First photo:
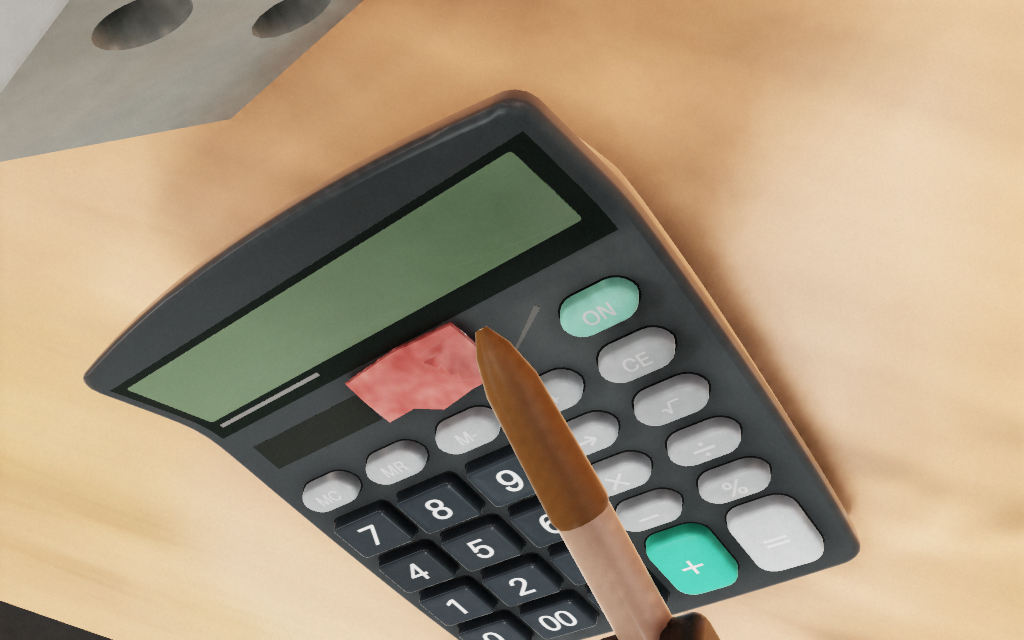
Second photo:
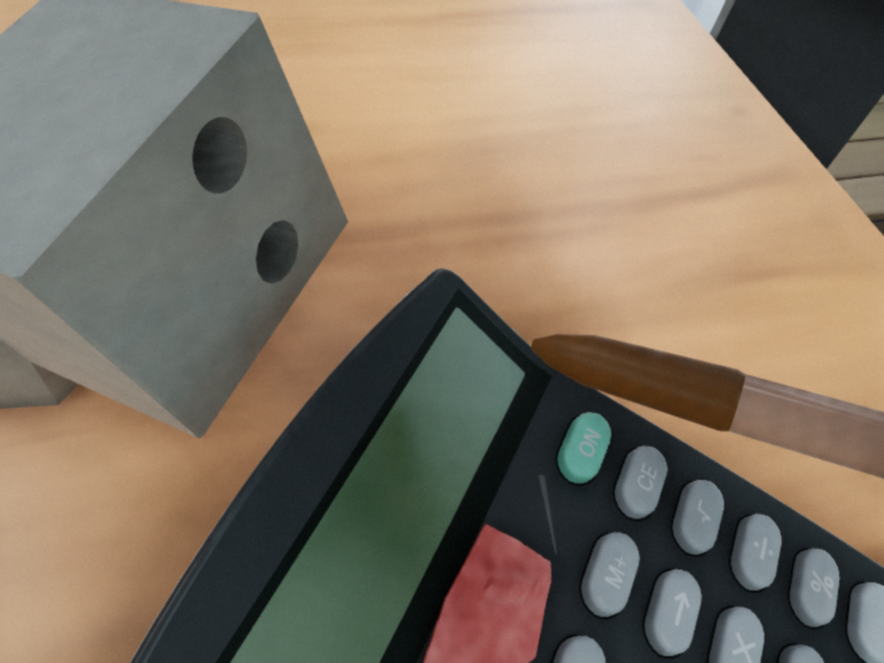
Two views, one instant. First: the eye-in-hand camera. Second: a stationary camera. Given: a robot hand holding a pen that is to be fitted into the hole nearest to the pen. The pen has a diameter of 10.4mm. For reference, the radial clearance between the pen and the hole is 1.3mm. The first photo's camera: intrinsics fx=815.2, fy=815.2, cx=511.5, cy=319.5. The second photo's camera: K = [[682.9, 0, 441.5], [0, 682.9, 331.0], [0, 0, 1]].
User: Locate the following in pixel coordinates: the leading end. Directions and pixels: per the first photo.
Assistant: [480, 329]

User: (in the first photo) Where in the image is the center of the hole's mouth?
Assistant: [292, 14]

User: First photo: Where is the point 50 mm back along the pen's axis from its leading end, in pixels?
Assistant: [628, 597]

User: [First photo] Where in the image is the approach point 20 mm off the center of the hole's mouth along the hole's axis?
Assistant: [357, 136]

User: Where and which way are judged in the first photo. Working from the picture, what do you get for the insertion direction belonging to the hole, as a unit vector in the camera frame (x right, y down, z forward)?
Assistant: [-0.47, -0.88, -0.09]

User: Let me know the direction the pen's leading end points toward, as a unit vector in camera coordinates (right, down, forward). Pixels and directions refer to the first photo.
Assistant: [-0.48, -0.88, -0.07]

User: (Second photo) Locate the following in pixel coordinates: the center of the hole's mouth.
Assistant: [277, 252]

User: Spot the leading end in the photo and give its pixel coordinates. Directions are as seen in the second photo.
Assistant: [533, 344]

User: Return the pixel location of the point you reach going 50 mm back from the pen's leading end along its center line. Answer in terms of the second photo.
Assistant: [847, 435]

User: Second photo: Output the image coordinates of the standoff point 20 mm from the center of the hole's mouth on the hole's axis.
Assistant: [361, 277]

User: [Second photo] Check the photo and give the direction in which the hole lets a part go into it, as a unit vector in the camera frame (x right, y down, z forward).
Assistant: [-0.88, -0.28, 0.37]

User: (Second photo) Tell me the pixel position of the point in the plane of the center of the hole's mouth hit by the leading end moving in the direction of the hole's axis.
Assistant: [285, 267]

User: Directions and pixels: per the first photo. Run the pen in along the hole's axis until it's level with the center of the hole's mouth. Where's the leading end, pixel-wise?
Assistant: [312, 14]

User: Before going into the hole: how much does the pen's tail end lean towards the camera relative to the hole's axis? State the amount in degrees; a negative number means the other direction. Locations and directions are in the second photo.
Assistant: 0

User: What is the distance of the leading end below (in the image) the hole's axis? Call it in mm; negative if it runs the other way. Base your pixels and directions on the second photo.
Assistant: +2.4

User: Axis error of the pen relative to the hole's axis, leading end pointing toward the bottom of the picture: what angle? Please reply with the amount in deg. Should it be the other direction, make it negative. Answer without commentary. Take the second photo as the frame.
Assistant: +1

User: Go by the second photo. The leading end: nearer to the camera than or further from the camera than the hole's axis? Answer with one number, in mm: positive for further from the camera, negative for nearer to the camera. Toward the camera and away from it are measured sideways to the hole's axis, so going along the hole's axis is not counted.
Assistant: +3.9

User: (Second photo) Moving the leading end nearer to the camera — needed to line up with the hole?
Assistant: yes

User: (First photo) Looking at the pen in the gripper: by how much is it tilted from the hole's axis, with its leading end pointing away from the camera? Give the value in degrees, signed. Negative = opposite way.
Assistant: +1

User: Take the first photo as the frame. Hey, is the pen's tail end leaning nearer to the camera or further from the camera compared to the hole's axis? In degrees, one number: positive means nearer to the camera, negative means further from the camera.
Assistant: +1
